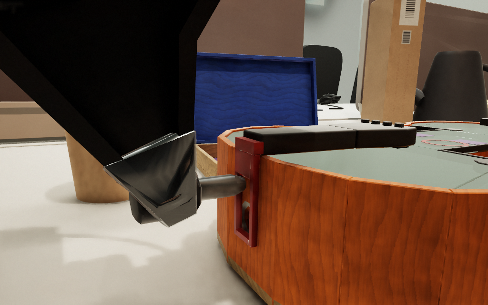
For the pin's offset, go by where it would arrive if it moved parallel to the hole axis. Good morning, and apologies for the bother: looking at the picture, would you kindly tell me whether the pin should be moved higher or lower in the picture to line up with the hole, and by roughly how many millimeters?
Lower, by 9 mm
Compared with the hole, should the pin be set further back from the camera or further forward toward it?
Further back
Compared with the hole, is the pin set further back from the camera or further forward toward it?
Further forward
